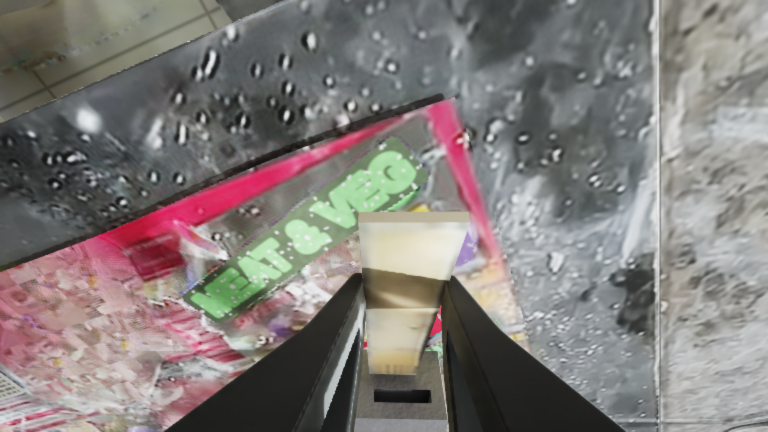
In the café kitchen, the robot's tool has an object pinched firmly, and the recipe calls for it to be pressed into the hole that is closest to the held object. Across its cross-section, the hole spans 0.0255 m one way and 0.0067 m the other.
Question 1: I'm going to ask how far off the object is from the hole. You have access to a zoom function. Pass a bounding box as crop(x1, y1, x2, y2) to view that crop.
crop(290, 162, 560, 432)
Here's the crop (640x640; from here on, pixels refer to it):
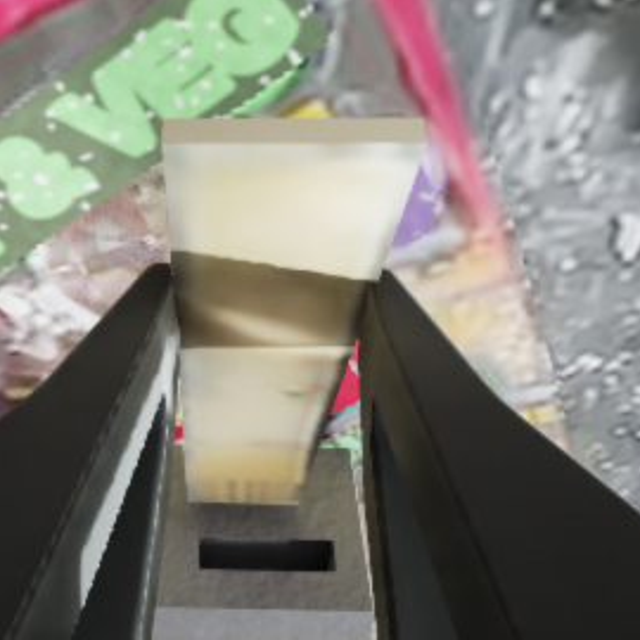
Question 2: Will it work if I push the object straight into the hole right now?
Not yet. Tilt the object's rear end 24.8 deg to the far side, pivoting on its leading end. Shift the object 6 mm right and 11 mm to the near side. Then guide it straight in.
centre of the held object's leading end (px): (243, 496)
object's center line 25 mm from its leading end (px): (246, 462)
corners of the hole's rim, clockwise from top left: (199, 537), (332, 540), (336, 572), (198, 569)
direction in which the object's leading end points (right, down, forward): [-0.01, 0.56, 0.83]
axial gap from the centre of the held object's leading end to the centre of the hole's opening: 2 mm
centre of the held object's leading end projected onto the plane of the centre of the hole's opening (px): (242, 501)
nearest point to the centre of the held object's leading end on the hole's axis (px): (267, 548)
